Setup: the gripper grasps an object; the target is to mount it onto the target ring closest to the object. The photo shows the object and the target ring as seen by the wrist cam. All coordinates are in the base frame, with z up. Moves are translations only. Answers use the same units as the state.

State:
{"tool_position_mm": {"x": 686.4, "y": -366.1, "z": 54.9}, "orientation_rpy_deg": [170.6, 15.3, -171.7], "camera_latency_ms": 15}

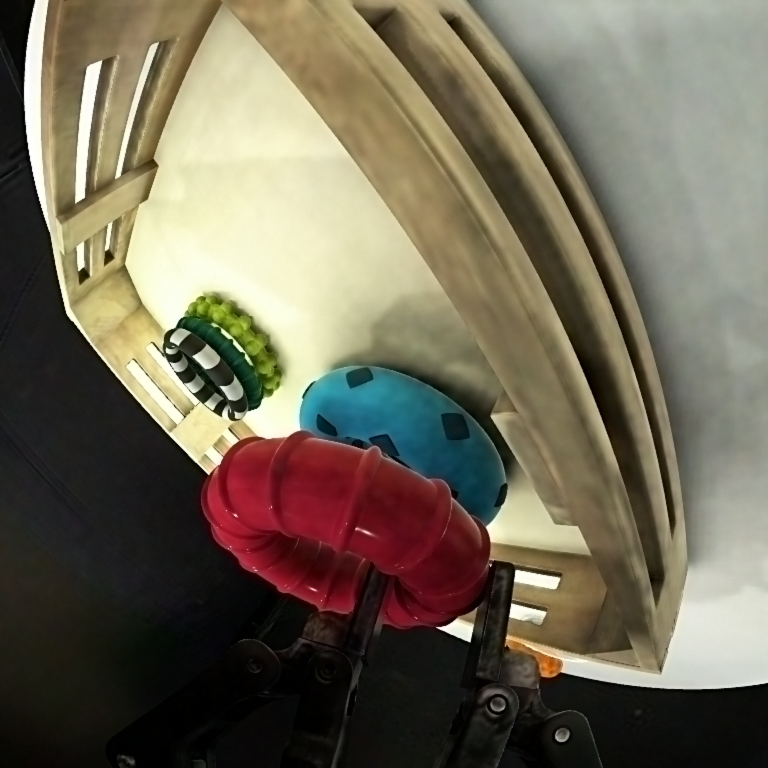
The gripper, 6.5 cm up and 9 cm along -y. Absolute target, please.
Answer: {"x": 686.4, "y": -456.1, "z": 119.9}
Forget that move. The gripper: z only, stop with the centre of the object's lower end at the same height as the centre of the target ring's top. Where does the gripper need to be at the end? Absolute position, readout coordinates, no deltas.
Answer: {"x": 686.4, "y": -366.1, "z": 33.4}
